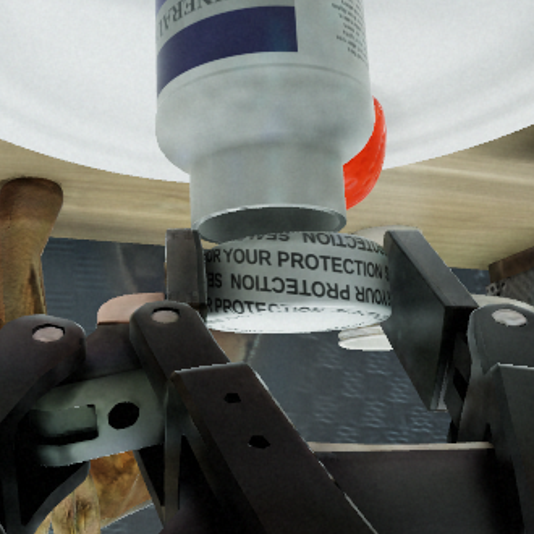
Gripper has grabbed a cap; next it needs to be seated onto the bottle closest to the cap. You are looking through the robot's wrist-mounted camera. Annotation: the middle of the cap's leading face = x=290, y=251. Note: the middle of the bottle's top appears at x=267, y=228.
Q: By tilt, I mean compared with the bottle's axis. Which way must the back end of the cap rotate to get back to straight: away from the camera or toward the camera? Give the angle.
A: Toward the camera, 2°
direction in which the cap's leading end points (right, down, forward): [-0.01, -0.97, 0.23]
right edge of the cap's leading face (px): x=384, y=247
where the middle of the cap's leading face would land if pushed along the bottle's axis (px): x=289, y=236
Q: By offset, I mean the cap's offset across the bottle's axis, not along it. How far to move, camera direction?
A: 7.4 mm toward the camera.
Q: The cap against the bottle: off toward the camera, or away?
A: away
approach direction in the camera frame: [-0.01, -0.97, 0.25]
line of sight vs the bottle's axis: 74°
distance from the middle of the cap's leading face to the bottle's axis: 8.5 mm
